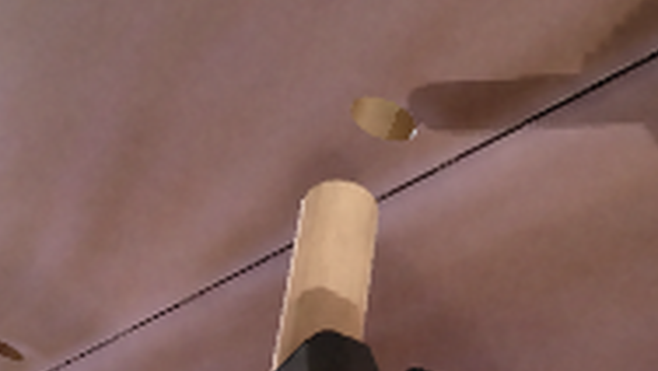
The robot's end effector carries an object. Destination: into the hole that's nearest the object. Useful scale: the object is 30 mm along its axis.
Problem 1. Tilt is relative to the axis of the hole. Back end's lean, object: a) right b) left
a

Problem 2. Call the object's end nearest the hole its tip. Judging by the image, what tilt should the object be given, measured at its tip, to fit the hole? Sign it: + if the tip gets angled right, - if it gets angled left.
13°
